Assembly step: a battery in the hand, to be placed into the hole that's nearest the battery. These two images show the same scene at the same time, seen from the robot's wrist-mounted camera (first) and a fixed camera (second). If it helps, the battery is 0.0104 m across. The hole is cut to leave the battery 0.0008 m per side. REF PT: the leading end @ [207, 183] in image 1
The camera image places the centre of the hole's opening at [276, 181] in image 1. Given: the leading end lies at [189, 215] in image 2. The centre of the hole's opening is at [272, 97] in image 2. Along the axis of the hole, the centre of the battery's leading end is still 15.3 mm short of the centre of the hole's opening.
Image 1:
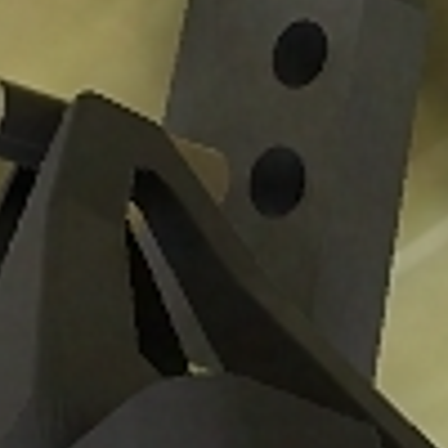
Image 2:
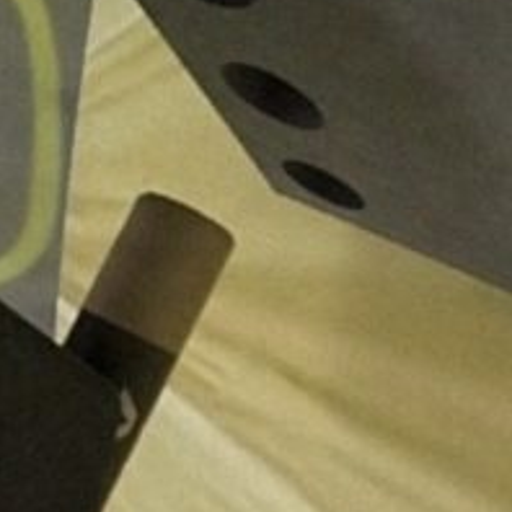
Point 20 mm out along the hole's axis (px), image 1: [193, 157]
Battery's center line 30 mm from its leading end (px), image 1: [60, 136]
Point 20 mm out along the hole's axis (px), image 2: [173, 267]
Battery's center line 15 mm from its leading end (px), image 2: [116, 359]
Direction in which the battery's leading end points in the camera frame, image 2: [0.44, -0.89, 0.12]
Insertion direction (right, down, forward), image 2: [0.48, -0.87, 0.13]
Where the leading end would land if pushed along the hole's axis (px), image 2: [267, 82]
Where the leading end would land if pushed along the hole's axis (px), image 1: [270, 200]
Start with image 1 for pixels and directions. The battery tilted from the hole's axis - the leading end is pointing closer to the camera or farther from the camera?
Closer
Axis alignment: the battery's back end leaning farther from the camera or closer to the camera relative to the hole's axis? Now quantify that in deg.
Farther, 2°
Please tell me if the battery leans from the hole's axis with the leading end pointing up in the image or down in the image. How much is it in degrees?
Down, 1°
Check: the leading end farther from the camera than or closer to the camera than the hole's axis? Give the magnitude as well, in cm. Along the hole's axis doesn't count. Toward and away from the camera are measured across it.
0.0 cm
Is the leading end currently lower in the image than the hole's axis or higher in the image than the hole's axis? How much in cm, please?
Lower, 0.3 cm
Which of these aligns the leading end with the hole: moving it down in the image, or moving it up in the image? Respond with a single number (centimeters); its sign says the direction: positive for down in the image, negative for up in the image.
-0.3
